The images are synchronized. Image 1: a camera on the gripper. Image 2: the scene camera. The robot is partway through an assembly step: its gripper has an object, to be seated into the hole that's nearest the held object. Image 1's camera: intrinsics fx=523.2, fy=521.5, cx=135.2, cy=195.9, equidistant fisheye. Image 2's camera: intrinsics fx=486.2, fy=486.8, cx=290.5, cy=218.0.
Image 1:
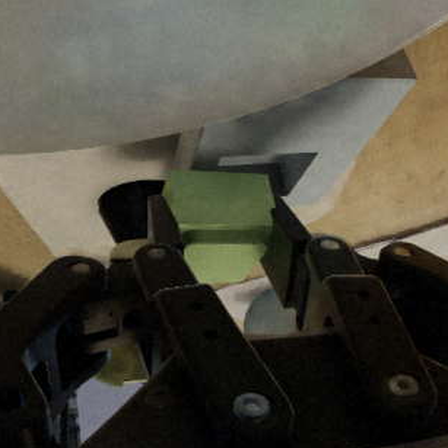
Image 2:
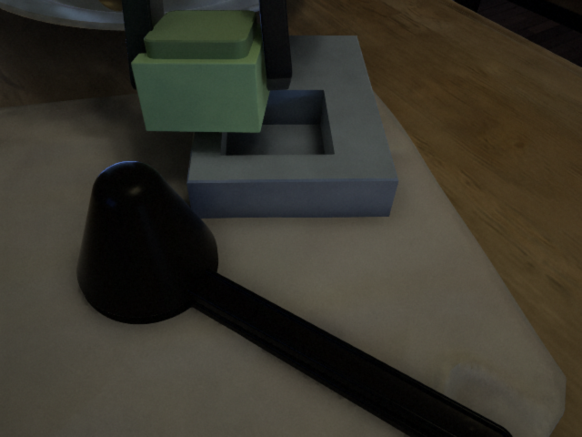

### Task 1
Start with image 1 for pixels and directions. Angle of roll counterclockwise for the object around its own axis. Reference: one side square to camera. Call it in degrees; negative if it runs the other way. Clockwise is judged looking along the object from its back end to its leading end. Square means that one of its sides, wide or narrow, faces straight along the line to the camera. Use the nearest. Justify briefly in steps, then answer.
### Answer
Across its leading end, its midline runs from (159, 199) to (251, 202)
Square to the camera, that would run from (159, 209) to (253, 192)
So it's rolled about 21° clockwise
Answer: -21

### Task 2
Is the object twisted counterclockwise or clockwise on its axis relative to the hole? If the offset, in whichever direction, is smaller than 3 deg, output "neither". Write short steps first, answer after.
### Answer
Across its leading end, its midline runs from (159, 199) to (251, 202)
Matched to the hole, that would run from (158, 202) to (252, 199)
So it's rolled about 7° clockwise
Answer: clockwise

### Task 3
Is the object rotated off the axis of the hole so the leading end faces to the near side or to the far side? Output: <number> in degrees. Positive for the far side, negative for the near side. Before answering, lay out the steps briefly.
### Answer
Leading end at (206, 200)
20 mm back along its center line: (215, 254)
If it were straight, that would be at (216, 258)
The difference has a component of 3.2 px to the near side
At about 0.94 px/mm, that's 3.2 / 0.94 = 3.4 mm
Its back end leans asin(3.4 / 20) = 10° that way, so its leading end points to the far side
Answer: +10

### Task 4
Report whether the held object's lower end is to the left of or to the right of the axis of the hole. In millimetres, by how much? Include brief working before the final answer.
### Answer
Leading end at (206, 200), hole at (258, 178)
Gap along the axis ≈ 6.1 mm
Pushed straight in, it lands at (203, 184)
Its miss has a component of 54.5 px left
Scale that way ≈ 2.96 px/mm
Offset = 54.5 / 2.96 = 18.4 mm
Answer: left, 18.4 mm

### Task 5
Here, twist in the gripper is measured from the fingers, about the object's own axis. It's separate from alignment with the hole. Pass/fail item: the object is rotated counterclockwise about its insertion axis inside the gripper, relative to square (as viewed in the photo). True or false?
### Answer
False

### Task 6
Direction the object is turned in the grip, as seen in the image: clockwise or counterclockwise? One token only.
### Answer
clockwise
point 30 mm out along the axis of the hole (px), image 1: (275, 262)
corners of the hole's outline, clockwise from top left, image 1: (220, 157), (319, 151), (287, 195), (202, 202)
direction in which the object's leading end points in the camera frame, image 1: [-0.07, -0.82, 0.57]
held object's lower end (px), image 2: (213, 106)
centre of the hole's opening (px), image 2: (276, 120)
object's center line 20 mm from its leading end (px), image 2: (205, 38)
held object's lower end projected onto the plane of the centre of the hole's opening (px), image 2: (215, 123)

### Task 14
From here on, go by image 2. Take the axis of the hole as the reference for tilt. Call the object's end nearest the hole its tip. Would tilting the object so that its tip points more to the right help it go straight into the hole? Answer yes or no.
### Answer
no

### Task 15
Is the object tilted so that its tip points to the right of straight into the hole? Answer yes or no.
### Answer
yes

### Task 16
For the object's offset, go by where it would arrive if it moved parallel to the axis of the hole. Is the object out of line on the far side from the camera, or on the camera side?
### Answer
On the camera side, 0.8 mm.
